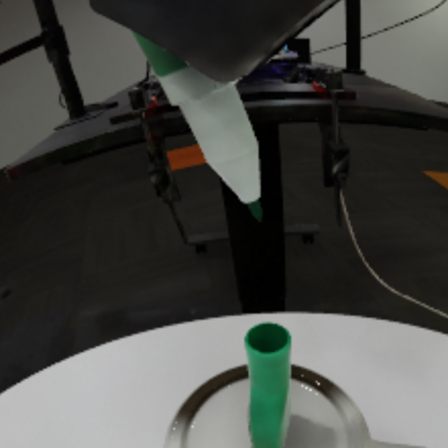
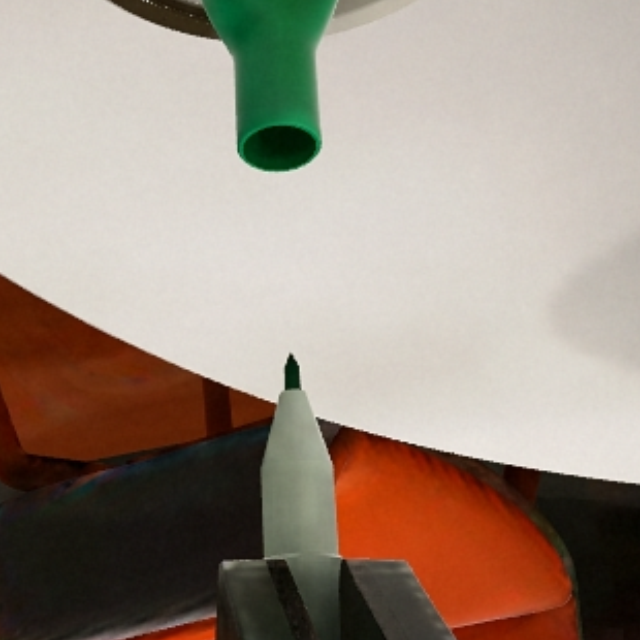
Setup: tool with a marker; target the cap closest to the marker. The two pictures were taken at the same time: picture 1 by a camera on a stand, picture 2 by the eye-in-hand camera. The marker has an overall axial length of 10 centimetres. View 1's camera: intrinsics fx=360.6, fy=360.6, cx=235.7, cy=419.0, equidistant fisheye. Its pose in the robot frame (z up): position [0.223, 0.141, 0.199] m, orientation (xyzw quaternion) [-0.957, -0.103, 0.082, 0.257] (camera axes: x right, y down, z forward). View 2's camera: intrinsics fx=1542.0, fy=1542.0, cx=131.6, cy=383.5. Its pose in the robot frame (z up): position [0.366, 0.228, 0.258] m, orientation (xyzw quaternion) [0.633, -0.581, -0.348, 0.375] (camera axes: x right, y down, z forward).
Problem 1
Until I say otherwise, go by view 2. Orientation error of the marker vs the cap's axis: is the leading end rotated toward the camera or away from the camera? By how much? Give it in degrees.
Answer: Toward, 14°
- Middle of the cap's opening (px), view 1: [267, 337]
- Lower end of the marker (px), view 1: [260, 222]
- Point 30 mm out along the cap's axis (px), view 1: [260, 221]
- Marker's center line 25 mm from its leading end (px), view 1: [204, 91]
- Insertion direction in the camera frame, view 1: [0.10, 0.51, 0.85]
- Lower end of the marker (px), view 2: [290, 350]
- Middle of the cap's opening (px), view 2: [279, 148]
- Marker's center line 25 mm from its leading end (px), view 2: [301, 562]
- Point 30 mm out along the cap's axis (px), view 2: [290, 353]
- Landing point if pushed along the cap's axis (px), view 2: [280, 147]
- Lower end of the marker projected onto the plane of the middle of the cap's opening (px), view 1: [268, 338]
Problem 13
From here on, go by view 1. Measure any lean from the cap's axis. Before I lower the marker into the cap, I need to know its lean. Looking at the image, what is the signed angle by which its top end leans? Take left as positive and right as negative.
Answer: 14°
